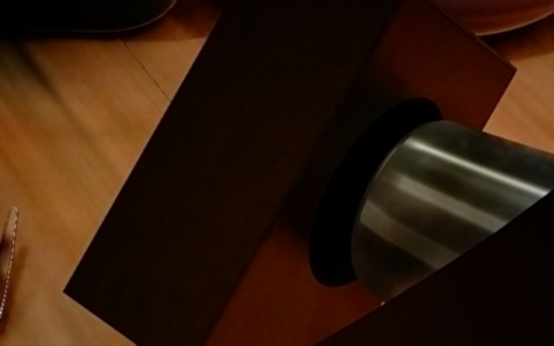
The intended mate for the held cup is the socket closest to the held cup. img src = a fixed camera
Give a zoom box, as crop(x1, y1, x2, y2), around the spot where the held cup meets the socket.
crop(180, 16, 510, 346)
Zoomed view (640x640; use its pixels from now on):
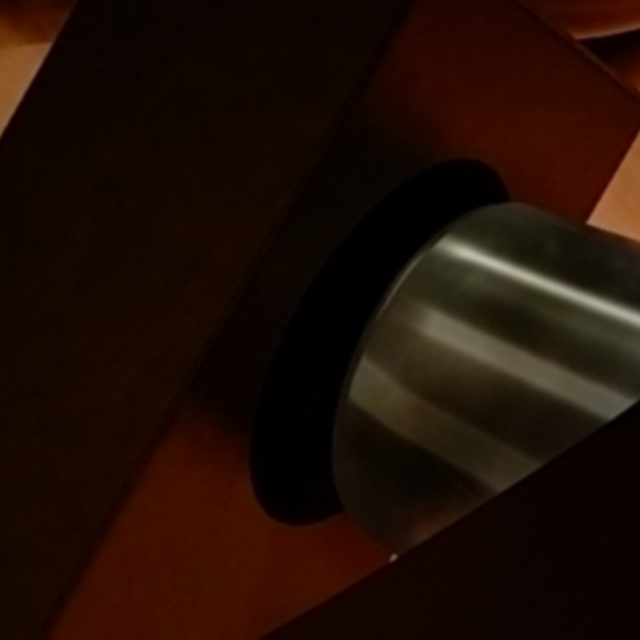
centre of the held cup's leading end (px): [439, 366]
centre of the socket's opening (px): [384, 344]
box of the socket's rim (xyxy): [249, 158, 511, 524]
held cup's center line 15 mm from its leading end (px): [531, 410]
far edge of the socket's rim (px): [458, 387]
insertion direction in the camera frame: [-0.75, -0.46, 0.48]
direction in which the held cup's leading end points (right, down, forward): [-0.74, -0.37, 0.55]
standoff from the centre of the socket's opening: 4 mm
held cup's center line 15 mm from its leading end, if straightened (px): [530, 420]
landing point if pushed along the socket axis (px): [414, 351]
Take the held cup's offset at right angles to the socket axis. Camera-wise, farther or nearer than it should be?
Farther
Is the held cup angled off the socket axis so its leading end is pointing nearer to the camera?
no
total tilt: 6°
